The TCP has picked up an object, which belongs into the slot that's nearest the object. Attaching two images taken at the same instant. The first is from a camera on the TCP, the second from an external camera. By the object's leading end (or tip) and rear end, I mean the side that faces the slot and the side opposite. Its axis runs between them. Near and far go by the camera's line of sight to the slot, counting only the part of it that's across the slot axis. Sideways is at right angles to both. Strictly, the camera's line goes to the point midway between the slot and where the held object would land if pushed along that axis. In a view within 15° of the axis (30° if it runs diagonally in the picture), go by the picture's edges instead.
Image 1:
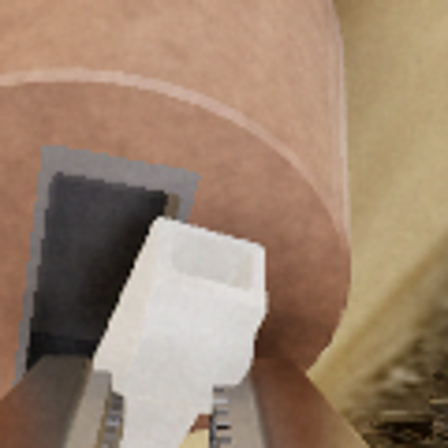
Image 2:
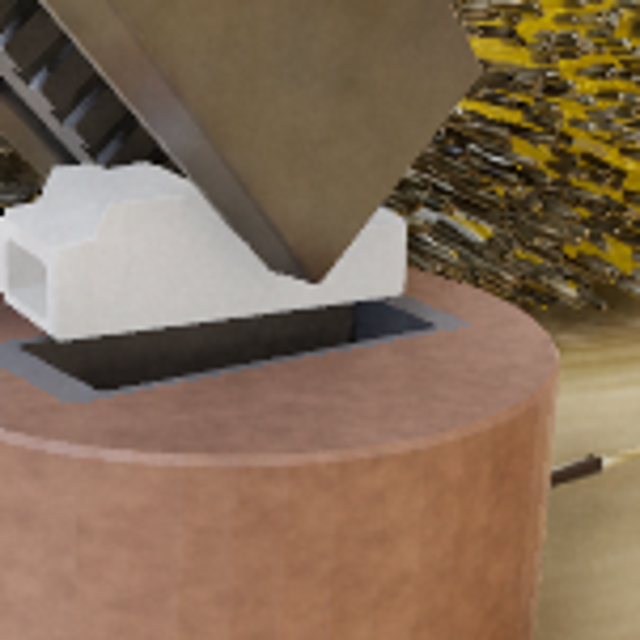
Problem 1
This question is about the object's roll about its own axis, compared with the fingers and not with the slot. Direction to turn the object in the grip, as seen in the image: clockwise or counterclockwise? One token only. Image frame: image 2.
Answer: counterclockwise
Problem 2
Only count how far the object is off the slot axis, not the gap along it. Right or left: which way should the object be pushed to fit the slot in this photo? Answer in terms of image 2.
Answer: It should be pushed to the right.
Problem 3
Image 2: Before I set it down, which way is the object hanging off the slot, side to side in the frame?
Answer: Left
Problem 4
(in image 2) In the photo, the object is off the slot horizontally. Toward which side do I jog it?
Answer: The right side
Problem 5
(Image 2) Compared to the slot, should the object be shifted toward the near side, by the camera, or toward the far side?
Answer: Toward the near side, 7 mm.
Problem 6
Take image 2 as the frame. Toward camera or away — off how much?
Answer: 7 mm away from the camera.
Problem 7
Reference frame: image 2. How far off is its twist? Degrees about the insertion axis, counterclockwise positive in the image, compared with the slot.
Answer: -7.4
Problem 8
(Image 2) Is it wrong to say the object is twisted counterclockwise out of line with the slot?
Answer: Yes
